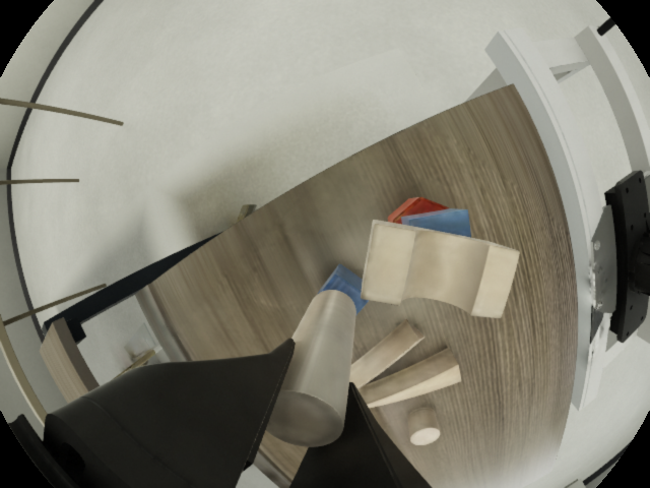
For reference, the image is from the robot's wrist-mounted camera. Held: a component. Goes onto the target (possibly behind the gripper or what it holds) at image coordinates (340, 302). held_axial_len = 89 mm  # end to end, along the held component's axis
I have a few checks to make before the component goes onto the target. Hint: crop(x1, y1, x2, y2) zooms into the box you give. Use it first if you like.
crop(240, 190, 460, 410)
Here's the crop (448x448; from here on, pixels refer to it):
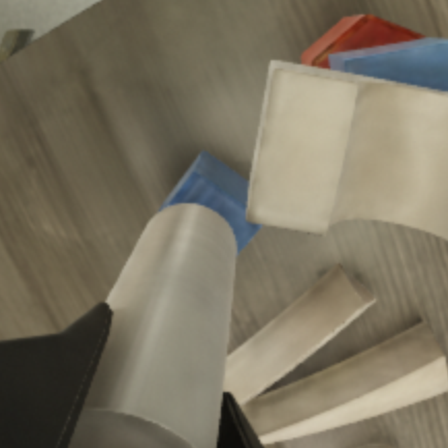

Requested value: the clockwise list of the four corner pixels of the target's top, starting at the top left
[193, 169], [266, 222], [214, 283], [144, 234]

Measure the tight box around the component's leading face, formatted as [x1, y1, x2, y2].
[142, 203, 236, 289]

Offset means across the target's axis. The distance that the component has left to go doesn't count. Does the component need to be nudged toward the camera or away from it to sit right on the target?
Toward it

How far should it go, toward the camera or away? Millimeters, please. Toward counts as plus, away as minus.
+1.6 mm

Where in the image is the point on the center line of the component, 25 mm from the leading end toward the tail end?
[177, 287]

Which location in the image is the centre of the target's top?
[204, 229]

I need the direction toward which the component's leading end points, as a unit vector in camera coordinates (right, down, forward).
[0.15, -0.16, 0.98]

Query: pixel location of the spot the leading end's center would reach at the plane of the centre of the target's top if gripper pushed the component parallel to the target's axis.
[194, 230]

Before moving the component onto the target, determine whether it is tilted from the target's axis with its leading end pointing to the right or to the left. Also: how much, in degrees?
1 degree left

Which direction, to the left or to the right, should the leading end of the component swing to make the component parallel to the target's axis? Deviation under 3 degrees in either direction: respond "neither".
neither

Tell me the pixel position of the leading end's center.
[188, 247]

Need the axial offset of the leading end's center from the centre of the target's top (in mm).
13.9

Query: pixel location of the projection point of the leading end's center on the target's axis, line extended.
[199, 246]
